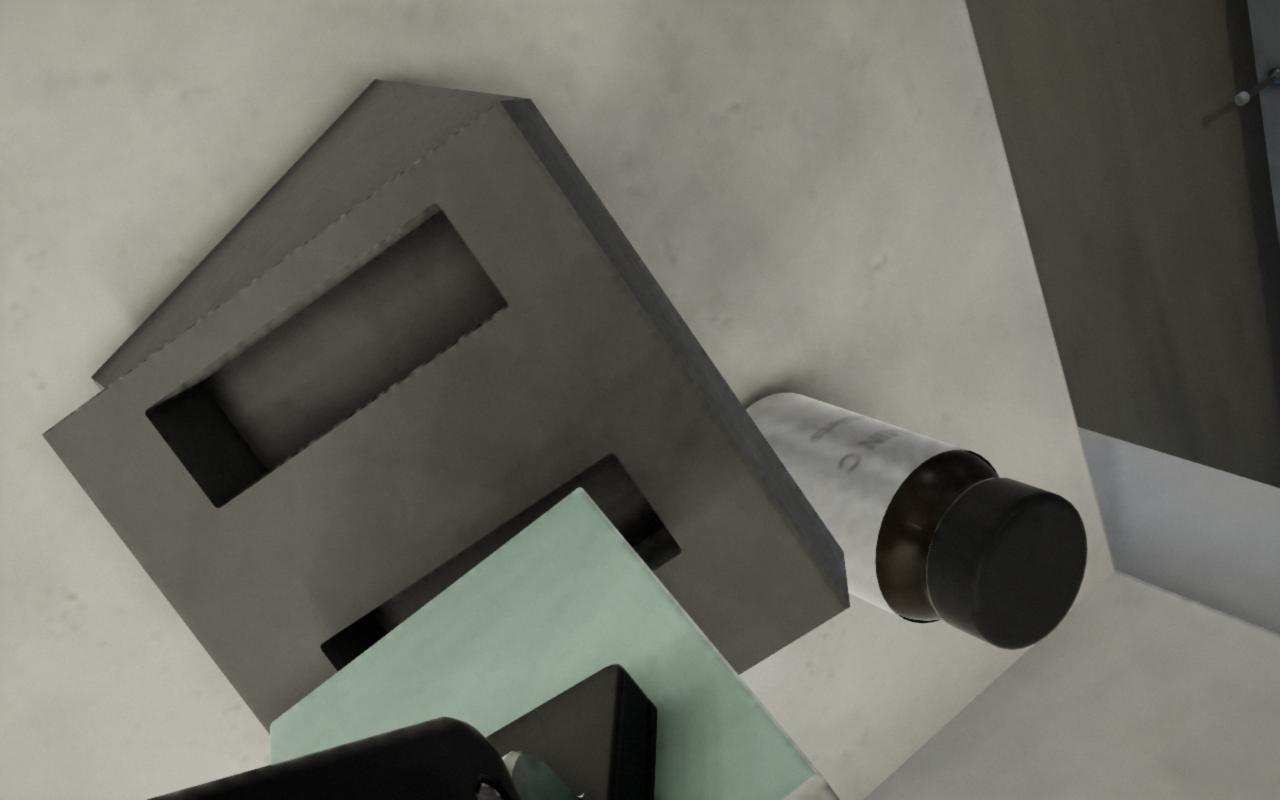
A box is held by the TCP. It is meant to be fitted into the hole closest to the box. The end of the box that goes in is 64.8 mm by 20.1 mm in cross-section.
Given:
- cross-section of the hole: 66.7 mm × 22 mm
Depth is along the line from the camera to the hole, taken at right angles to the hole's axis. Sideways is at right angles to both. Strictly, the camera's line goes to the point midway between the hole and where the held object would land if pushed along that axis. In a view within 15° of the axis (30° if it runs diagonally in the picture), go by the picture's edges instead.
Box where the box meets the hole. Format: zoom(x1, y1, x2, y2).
zoom(100, 30, 870, 800)
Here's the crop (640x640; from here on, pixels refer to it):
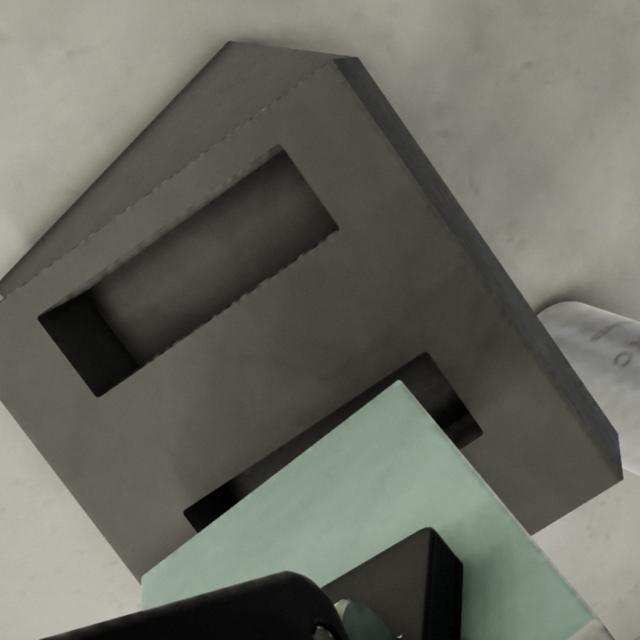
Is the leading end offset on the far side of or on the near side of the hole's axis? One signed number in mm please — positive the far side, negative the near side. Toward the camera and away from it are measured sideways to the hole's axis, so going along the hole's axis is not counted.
+2.6
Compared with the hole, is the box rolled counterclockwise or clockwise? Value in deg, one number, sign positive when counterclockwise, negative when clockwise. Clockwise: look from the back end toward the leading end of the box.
+1
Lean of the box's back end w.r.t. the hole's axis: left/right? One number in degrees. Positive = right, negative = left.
+15
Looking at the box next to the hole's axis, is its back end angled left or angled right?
right
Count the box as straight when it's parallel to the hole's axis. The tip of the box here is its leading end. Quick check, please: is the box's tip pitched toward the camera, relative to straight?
No
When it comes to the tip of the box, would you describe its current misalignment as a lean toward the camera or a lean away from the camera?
Away
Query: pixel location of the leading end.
(300, 512)
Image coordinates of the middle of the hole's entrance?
(330, 473)
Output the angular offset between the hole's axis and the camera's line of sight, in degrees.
22°
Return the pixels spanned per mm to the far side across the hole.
4.3
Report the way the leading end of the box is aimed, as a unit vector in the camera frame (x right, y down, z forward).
[-0.22, -0.17, 0.96]
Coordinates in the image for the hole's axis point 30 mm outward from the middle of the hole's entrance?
(301, 525)
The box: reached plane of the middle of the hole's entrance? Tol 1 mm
no
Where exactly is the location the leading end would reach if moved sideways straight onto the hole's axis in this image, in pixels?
(312, 505)
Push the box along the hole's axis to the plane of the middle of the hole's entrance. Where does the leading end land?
(319, 480)
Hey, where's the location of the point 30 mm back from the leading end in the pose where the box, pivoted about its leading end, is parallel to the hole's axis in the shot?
(265, 573)
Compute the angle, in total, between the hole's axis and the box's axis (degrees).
18°
